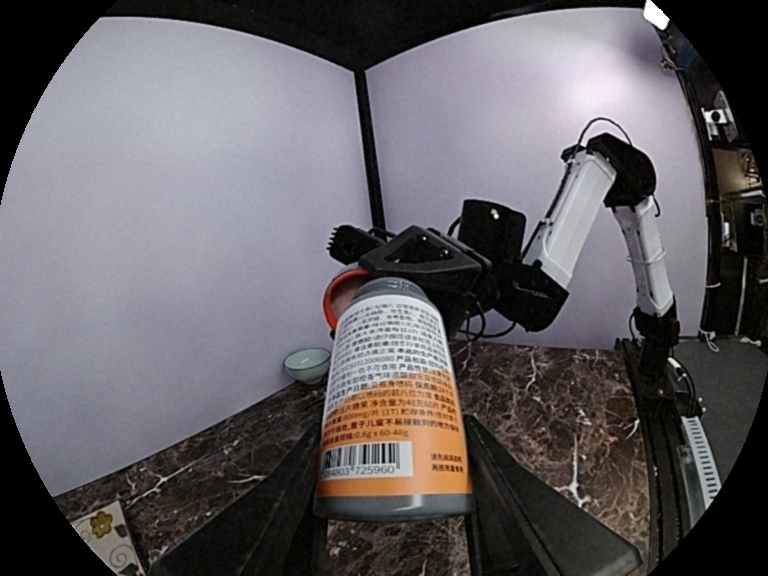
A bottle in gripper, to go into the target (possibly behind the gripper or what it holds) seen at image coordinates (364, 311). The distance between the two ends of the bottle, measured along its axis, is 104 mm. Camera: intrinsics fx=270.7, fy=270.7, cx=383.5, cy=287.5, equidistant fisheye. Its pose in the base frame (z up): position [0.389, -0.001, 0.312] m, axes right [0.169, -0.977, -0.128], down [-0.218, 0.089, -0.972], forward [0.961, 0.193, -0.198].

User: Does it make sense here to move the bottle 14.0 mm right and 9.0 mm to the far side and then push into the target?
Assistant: Not yet. That move goes the wrong way. Tilt the bottle's tail end 15 degrees to the near side, pivoting on its leading end. Shift the bottle 14.0 mm left and 9.0 mm to the far side. Then slide it straight in.
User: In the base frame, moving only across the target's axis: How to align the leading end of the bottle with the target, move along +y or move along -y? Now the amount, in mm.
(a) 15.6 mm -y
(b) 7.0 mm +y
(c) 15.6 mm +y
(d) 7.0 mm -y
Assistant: c
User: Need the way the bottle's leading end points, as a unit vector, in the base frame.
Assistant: [0.89, 0.10, 0.44]
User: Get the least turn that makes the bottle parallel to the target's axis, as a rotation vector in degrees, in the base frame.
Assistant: [-2, 15, 1]
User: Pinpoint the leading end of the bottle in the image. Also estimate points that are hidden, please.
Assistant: (389, 307)
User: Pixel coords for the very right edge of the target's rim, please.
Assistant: (403, 313)
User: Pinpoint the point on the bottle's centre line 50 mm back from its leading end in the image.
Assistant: (391, 388)
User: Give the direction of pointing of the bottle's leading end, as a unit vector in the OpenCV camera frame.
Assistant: [0.00, -0.62, 0.79]
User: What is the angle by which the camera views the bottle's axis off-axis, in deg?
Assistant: 42 degrees
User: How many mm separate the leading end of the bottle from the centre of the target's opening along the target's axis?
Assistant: 11.5 mm
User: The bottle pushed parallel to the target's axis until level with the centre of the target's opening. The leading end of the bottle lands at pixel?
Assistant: (389, 298)
